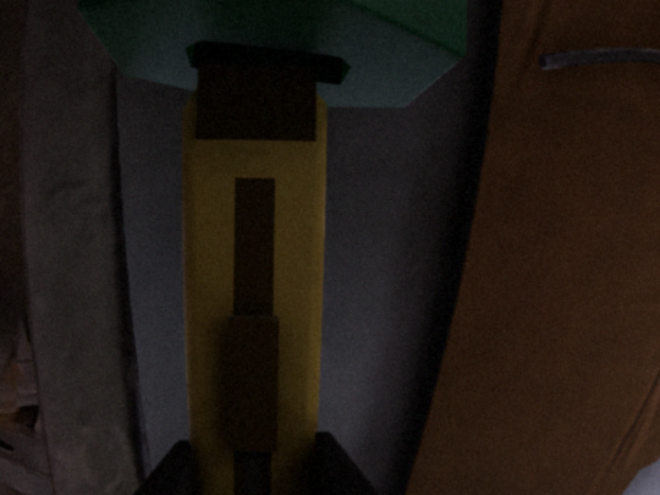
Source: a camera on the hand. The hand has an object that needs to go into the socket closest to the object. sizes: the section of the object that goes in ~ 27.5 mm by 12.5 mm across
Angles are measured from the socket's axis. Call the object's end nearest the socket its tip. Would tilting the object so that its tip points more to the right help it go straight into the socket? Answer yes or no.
yes
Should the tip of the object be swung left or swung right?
It should be swung right.
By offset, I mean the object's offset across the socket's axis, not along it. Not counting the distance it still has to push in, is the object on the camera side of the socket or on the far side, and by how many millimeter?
On the camera side, 4.3 mm.
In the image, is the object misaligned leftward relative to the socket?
Yes
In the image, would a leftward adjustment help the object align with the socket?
No
